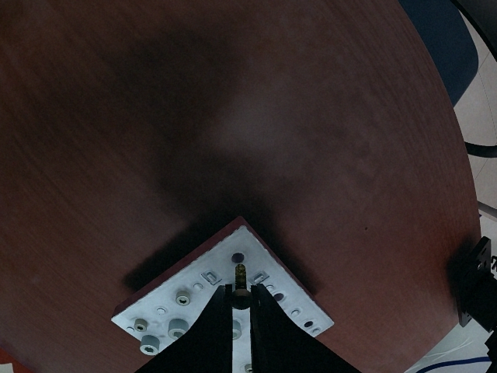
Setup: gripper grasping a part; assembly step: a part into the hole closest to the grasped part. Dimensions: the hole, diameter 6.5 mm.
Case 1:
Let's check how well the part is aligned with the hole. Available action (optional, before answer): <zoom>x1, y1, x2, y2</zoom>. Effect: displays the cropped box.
<zoom>180, 240, 280, 340</zoom>
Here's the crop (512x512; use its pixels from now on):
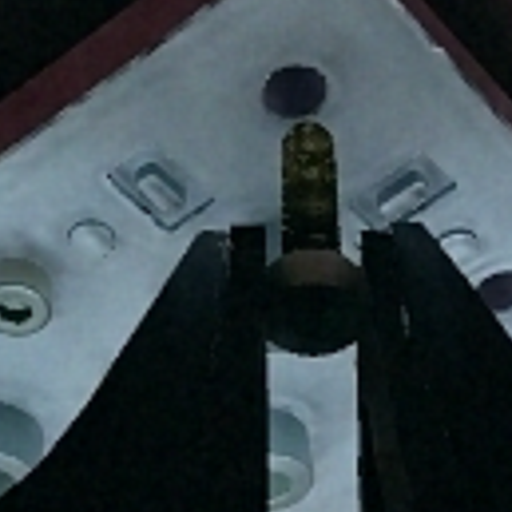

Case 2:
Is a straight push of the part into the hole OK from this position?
No. Tilt the part's tail end 6 degrees right, pivoting on its leading end. Move the part 2.7 mm away from the camera. Then slide it straight in.
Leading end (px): x=307, y=136
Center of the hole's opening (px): x=295, y=94
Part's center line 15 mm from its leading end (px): x=310, y=242
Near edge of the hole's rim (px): x=289, y=67
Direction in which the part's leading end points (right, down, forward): [-0.05, -0.30, 0.95]
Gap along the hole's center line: 11.2 mm
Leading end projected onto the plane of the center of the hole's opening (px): x=293, y=72
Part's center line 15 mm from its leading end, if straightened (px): x=330, y=239
